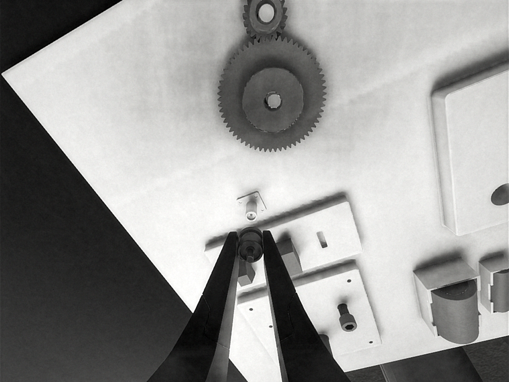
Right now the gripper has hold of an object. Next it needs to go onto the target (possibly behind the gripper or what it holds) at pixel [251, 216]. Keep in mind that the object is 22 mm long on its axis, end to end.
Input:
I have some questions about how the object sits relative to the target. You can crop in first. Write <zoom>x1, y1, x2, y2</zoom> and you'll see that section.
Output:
<zoom>220, 180, 330, 290</zoom>
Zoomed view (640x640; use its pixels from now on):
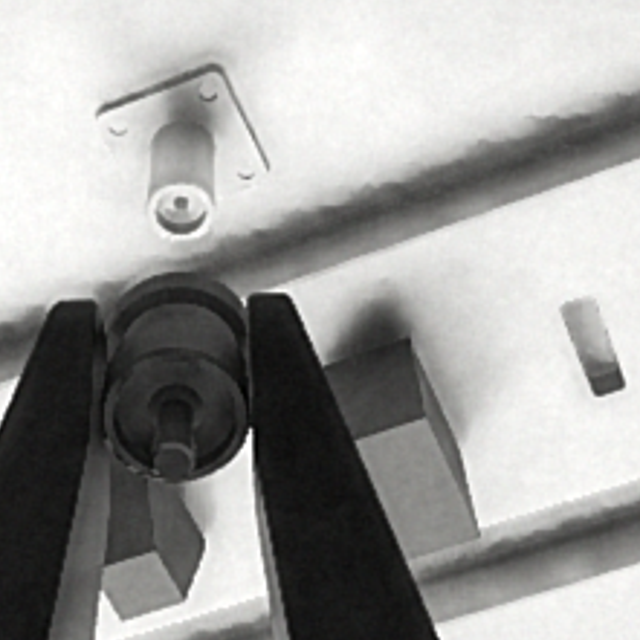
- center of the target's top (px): [180, 212]
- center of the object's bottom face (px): [180, 337]
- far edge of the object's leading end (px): [178, 403]
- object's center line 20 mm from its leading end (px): [173, 449]
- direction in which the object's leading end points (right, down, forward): [0.02, -0.29, 0.96]
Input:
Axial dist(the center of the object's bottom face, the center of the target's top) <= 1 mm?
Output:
no
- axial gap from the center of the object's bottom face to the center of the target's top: 29.2 mm
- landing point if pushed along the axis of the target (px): [185, 183]
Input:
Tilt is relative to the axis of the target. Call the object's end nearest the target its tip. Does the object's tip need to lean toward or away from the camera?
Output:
It needs to lean toward the camera.
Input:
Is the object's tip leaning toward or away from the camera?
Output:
It's leaning away from the camera.
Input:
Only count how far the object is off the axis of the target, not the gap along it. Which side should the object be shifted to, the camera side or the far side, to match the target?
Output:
The far side, 3.9 mm.
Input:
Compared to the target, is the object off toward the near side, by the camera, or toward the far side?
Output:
Toward the near side, 3.9 mm.
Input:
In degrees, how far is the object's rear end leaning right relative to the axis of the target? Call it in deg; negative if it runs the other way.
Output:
-1
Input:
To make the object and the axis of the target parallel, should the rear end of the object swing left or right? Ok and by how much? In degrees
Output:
right, 1°
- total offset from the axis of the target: 4.0 mm
